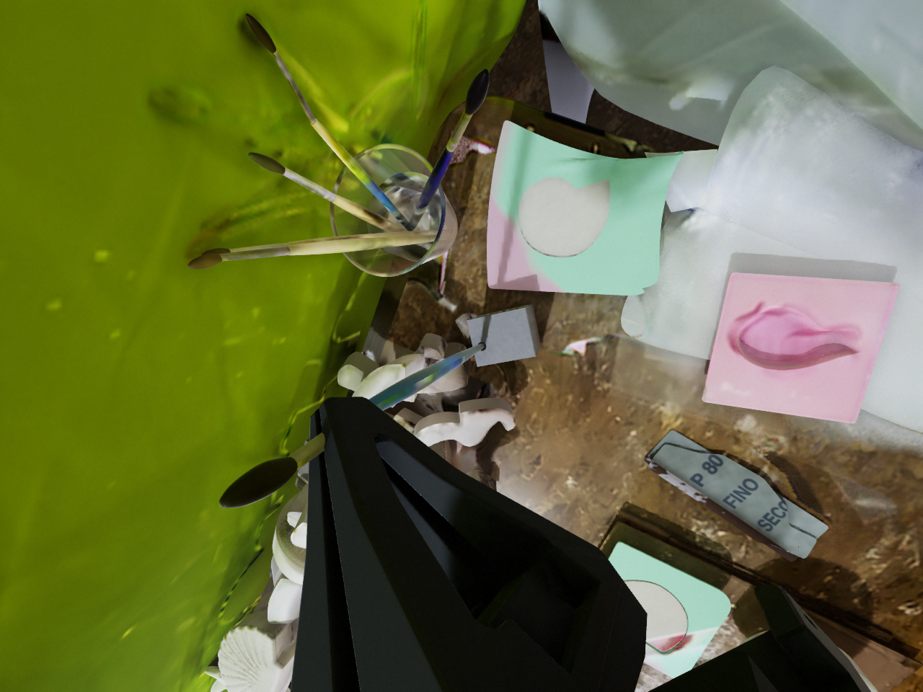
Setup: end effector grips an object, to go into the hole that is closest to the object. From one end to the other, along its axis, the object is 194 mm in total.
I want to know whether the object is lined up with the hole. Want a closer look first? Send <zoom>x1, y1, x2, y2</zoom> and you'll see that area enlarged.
<zoom>420, 310, 520, 410</zoom>
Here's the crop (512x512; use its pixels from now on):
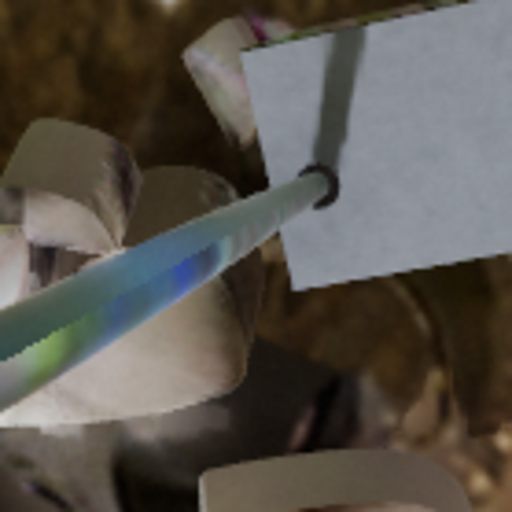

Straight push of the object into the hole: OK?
Yes. It's lined up and straight, so slide it straight in.

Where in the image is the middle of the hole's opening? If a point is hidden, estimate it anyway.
[317, 186]

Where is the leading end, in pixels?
[316, 185]

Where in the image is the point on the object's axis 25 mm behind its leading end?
[269, 213]

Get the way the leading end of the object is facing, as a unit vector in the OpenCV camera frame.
[0.27, -0.13, 0.95]

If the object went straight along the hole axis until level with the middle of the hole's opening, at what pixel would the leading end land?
[320, 182]
